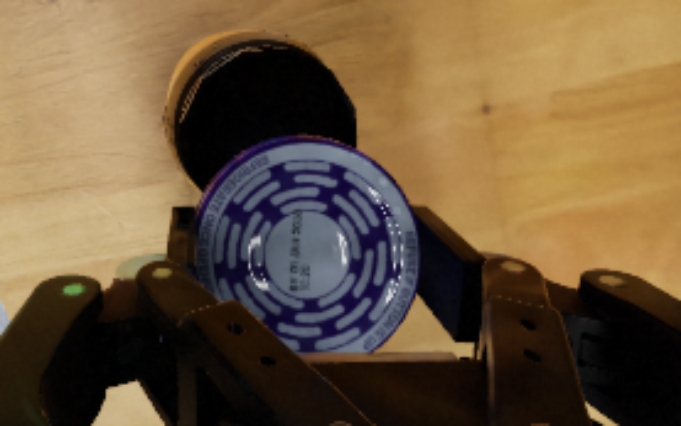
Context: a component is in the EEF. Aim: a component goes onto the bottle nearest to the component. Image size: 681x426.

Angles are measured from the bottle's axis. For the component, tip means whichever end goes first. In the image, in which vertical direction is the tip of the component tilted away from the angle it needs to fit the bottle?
Down

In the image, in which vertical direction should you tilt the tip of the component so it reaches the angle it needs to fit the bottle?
Up

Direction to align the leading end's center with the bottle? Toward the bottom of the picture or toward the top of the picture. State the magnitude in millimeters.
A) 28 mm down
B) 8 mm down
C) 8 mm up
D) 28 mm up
D

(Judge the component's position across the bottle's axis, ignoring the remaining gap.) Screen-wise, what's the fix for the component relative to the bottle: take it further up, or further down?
Take it further up on the screen.

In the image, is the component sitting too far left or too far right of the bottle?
Right

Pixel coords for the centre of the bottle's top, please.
[270, 139]

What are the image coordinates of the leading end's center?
[301, 248]

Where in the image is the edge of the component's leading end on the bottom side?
[303, 364]

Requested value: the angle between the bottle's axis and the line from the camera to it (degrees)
15

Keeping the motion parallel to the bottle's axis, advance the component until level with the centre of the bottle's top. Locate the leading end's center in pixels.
[285, 221]

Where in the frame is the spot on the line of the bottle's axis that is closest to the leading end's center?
[284, 154]

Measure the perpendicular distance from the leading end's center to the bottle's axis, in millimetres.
29
